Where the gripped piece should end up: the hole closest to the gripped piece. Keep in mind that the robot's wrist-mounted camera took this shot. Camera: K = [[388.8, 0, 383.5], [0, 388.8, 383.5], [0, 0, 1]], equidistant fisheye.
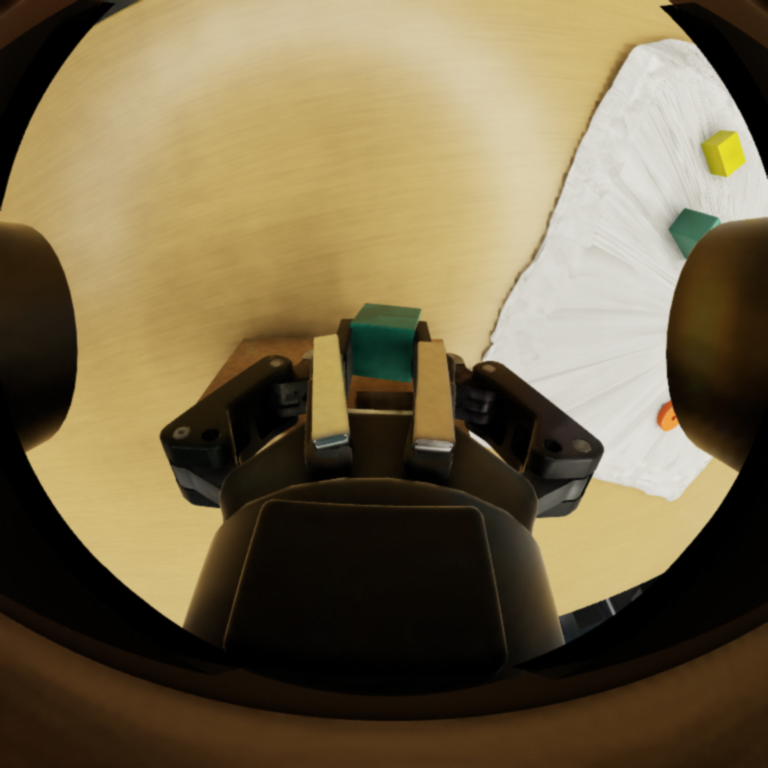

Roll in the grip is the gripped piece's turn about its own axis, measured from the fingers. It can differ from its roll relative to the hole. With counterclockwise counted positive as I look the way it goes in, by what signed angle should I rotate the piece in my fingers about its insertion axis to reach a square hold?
11°
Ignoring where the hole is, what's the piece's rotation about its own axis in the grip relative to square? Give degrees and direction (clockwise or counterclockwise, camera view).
11° clockwise
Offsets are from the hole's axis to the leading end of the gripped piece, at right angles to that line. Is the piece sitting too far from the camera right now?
Yes
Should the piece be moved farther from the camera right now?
No
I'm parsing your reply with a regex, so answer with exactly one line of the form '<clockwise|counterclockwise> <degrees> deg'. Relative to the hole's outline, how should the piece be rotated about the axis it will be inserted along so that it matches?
counterclockwise 12 deg
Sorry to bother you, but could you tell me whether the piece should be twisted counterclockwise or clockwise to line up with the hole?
Counterclockwise
